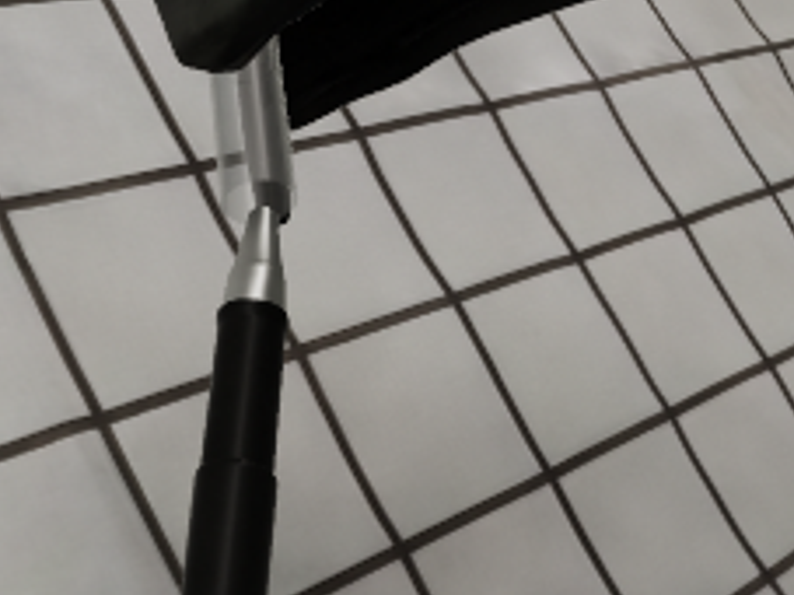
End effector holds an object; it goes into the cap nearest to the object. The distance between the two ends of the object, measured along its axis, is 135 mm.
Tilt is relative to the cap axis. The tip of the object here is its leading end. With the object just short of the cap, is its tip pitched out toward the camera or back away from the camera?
Back away from the camera
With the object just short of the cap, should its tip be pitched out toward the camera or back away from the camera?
Out toward the camera
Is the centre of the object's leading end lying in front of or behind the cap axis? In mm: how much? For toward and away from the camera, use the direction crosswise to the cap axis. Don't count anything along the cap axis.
in front, 3.5 mm
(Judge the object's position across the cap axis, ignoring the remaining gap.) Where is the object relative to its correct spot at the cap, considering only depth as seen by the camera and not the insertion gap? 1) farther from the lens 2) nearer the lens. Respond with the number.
2
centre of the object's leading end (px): (263, 213)
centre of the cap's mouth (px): (259, 202)
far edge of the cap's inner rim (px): (261, 223)
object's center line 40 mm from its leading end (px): (233, 506)
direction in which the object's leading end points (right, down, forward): [0.11, -0.83, 0.54]
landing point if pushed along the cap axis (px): (260, 186)
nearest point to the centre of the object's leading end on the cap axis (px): (262, 229)
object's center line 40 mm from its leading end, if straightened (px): (297, 512)
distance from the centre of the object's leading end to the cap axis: 3.5 mm
